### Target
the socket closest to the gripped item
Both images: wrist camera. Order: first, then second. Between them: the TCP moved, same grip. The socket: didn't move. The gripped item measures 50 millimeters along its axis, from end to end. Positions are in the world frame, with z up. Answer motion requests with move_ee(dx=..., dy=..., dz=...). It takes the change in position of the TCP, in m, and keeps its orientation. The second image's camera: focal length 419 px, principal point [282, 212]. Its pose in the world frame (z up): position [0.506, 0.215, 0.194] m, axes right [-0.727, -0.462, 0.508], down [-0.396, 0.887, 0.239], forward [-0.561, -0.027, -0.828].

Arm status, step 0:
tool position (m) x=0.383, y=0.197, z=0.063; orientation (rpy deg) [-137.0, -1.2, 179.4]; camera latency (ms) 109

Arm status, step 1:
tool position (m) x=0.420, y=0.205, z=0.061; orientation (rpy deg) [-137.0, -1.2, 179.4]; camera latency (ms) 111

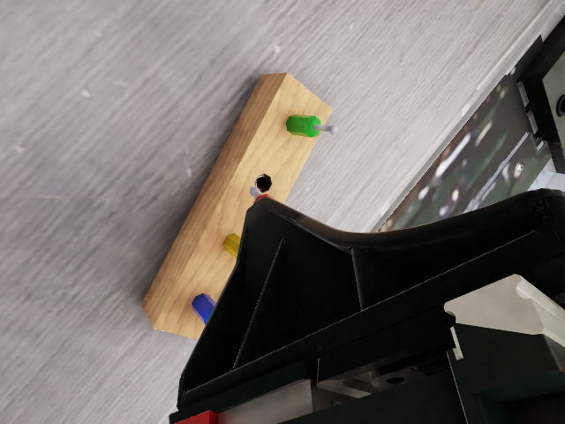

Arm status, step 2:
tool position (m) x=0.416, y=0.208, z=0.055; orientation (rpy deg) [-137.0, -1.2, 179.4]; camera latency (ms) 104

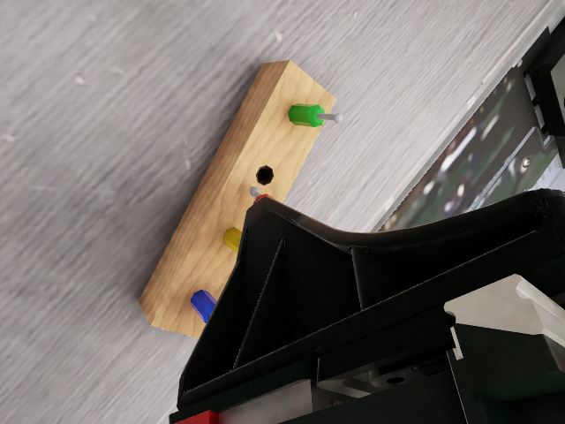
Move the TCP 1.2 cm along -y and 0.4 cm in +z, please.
move_ee(dx=0.000, dy=-0.012, dz=0.004)
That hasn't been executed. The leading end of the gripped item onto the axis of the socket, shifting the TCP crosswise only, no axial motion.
move_ee(dx=-0.004, dy=-0.008, dz=0.000)
